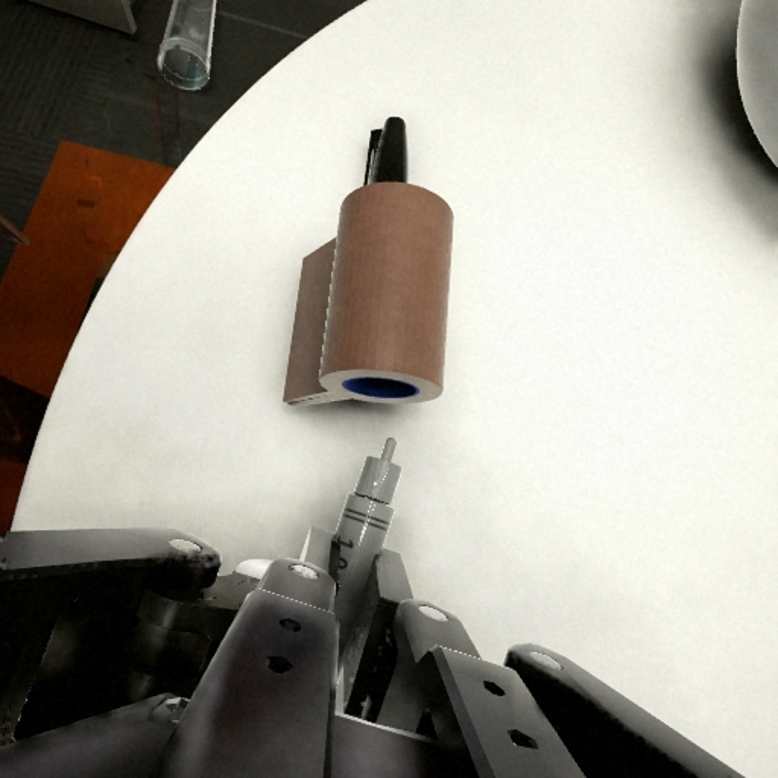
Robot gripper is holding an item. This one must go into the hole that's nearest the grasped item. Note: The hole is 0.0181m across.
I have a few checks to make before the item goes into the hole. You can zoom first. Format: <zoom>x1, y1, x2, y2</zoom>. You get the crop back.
<zoom>260, 290, 580, 610</zoom>
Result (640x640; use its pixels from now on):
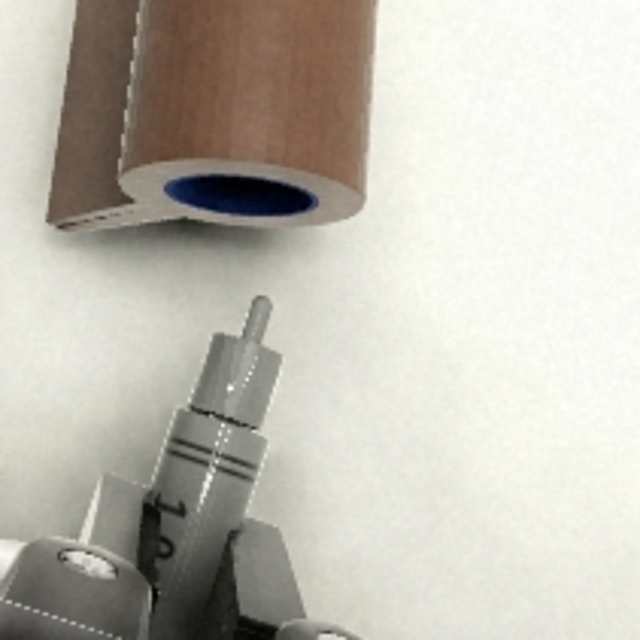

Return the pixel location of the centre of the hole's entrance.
x=241, y=197

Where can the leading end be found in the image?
x=265, y=295

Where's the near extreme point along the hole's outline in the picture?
x=242, y=177

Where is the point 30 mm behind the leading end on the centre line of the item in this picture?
x=187, y=532

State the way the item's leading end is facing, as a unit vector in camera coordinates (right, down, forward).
[0.31, -0.92, 0.25]

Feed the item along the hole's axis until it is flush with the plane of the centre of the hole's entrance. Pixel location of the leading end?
x=272, y=205

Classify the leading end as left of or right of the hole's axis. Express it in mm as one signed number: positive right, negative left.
4.1

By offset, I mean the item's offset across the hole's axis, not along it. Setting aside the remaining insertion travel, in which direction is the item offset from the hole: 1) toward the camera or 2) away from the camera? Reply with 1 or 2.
2

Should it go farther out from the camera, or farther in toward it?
Farther in toward the camera, 2.9 mm.

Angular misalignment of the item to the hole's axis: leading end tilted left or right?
Right
